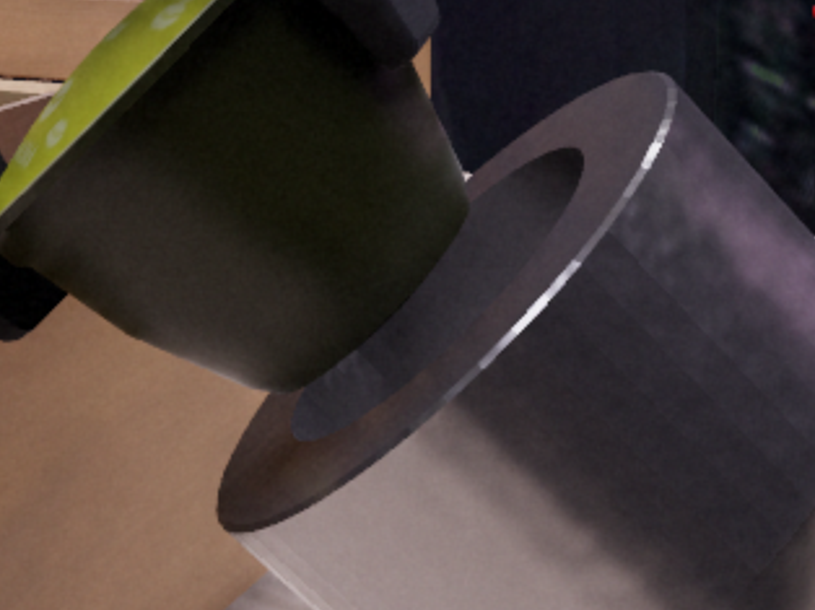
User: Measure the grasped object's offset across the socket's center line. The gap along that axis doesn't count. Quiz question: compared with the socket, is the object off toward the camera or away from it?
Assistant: Toward it

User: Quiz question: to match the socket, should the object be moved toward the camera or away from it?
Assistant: Away from it

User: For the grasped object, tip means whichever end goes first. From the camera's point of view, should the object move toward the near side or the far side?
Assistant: Toward the far side.

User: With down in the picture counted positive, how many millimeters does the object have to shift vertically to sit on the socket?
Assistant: -5.2 mm

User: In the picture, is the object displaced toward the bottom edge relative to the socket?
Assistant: Yes

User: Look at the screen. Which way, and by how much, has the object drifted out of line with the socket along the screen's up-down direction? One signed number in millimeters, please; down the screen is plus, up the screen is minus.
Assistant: +5.2 mm
